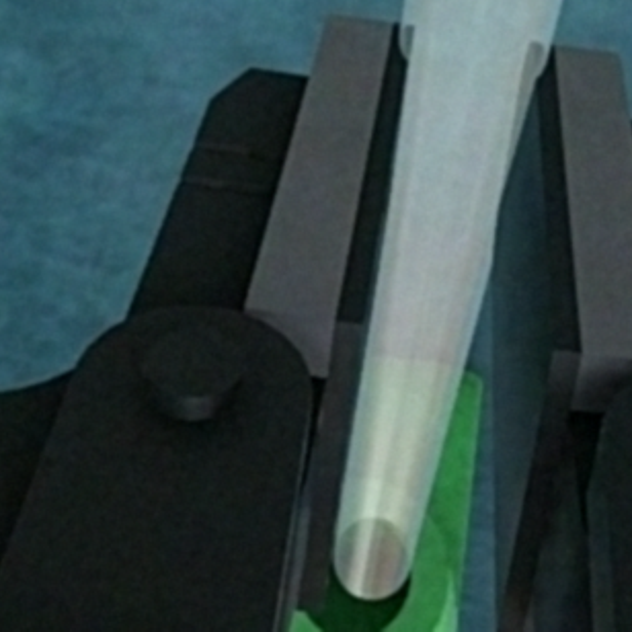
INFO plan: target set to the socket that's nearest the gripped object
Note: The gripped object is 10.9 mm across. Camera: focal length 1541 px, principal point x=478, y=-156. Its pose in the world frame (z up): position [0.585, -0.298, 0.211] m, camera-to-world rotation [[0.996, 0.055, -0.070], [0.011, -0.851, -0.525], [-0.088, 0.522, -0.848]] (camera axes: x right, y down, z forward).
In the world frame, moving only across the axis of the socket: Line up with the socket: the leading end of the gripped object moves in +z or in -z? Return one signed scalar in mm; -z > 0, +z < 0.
-1.7

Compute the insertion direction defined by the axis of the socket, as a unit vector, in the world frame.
[0.00, -0.93, -0.36]

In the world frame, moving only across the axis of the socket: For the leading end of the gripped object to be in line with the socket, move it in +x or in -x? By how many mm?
-x, 2.9 mm

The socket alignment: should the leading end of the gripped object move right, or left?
Left

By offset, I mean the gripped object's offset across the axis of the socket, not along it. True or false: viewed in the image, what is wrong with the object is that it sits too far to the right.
True

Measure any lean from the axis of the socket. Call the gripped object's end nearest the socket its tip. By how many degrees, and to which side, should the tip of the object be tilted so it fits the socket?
7° to the right

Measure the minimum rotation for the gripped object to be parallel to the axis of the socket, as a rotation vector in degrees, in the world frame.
[3, -3, 7]

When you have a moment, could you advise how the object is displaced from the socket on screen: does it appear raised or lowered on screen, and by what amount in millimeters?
Raised, 1.6 mm

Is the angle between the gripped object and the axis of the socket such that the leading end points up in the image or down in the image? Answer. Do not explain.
Down

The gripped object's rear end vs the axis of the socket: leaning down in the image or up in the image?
Up
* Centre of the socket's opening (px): x=353, y=576
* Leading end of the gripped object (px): x=372, y=557
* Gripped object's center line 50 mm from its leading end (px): x=395, y=441
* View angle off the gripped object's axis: 15°
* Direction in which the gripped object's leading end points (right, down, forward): [-0.11, 0.63, 0.77]
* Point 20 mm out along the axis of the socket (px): x=340, y=543

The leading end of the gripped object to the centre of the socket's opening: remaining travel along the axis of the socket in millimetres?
Hard to tell from nearly end-on: roughly 0 to 13 mm. A look from the side would help.
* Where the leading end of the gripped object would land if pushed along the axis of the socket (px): x=375, y=564
